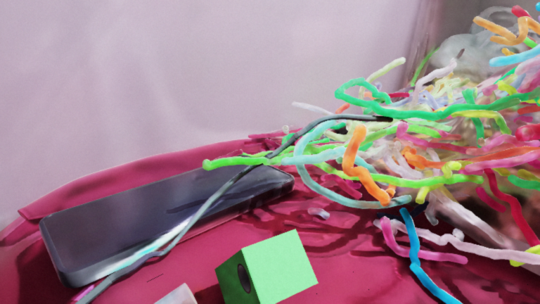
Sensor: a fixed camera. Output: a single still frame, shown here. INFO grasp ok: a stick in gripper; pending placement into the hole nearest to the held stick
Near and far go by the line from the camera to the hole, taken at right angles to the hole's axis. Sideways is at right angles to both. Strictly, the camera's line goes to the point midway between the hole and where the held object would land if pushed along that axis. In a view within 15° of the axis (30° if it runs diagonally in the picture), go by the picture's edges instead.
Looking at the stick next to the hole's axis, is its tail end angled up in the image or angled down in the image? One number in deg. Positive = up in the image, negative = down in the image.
-13
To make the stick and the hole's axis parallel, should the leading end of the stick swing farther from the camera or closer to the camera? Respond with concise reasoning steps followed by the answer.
If it were straight, the stick would be seen about 80° from end-on
It's seen about 96° from end-on
Its tail end leans 96 - 80 = 16° farther from the camera, so its leading end points closer to the camera
=> farther
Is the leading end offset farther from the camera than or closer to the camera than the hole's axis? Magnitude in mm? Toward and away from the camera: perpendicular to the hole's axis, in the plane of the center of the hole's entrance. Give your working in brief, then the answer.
Leading end at (191, 294), hole at (243, 278)
Gap along the axis ≈ 21.3 mm
Pushed straight in, it lands at (240, 274)
Its miss has a component of 1.7 px farther from the camera
Scale that way ≈ 0.76 px/mm
Offset = 1.7 / 0.76 = 2.2 mm
=> 2.2 mm farther
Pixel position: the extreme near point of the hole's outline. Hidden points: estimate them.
(247, 276)
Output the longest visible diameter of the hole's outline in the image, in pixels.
28
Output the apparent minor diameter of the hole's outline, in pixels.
8
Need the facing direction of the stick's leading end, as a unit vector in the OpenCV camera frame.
[0.82, -0.50, 0.29]
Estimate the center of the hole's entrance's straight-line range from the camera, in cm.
14.5 cm
